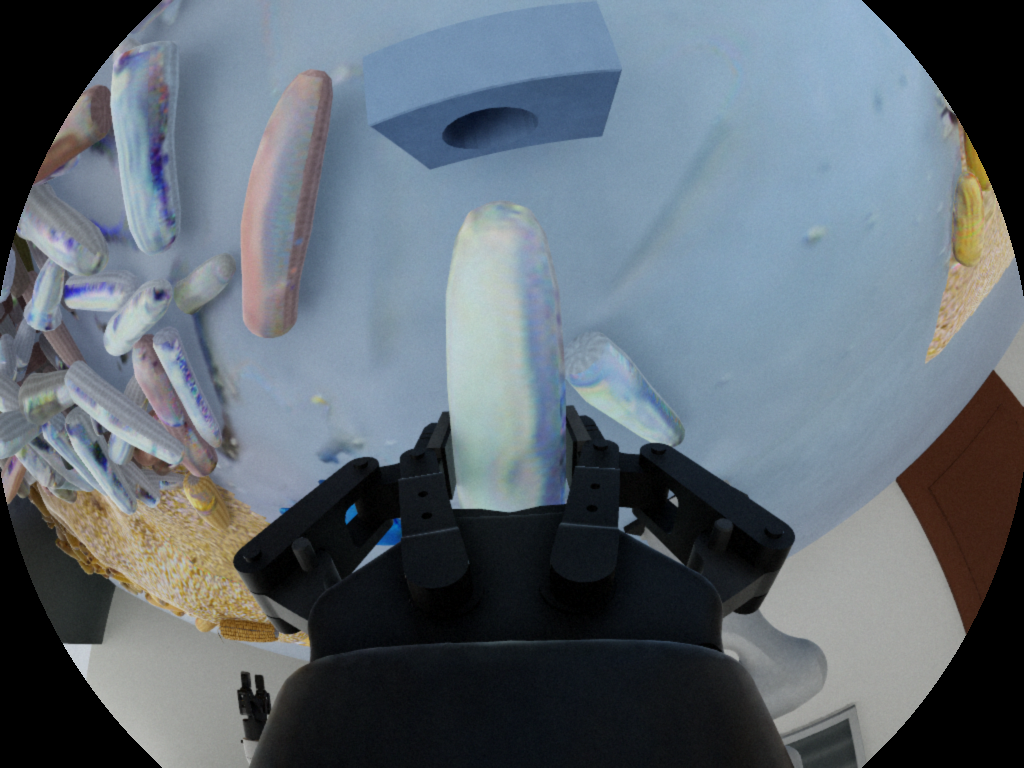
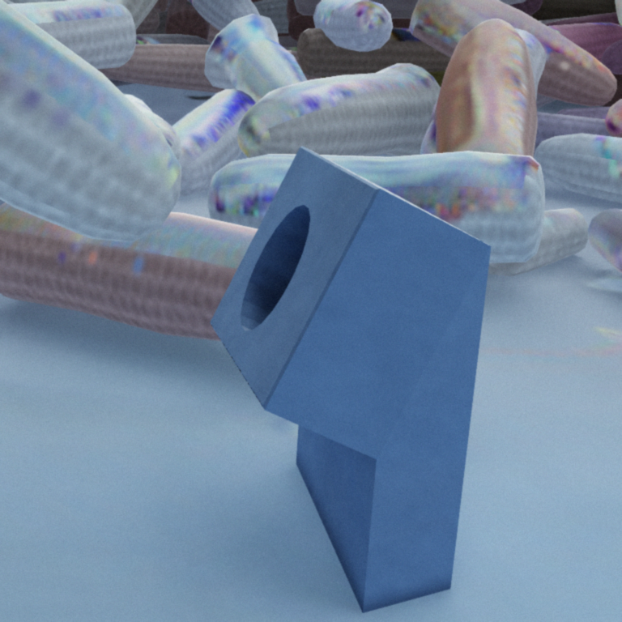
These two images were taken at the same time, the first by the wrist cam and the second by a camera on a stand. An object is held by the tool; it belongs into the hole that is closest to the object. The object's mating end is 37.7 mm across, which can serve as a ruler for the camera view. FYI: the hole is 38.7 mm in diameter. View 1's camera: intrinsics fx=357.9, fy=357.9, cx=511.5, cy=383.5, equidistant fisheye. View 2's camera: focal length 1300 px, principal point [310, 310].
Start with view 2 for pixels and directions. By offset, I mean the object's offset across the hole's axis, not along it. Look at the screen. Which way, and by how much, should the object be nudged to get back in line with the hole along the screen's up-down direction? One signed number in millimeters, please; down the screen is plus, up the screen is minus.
+1.0 mm
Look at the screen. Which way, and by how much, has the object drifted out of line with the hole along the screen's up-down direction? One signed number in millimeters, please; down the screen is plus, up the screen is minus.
-1.0 mm
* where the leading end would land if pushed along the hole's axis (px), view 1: [485, 130]
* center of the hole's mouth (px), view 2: [274, 267]
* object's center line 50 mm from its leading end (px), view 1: [505, 332]
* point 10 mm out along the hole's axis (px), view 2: [243, 252]
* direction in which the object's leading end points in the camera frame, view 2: [0.81, 0.54, 0.22]
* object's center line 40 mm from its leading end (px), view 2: [43, 129]
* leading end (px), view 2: [168, 212]
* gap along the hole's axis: 33.6 mm
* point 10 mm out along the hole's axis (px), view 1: [494, 151]
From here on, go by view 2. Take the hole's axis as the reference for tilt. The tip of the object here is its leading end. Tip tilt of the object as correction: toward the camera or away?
As correction, the tip should be tilted 6° away from the camera.
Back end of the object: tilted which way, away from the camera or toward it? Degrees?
Away from the camera, 6°
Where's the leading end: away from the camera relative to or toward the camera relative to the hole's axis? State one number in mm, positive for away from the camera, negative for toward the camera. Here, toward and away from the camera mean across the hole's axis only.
2.0
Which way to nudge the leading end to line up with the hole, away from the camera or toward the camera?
toward
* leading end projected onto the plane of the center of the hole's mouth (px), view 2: [274, 263]
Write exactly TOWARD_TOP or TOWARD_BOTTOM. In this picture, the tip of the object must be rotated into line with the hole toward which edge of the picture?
TOWARD_TOP
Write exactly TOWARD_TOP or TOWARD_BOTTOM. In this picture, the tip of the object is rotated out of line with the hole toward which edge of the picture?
TOWARD_BOTTOM
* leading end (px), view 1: [499, 205]
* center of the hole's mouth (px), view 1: [490, 130]
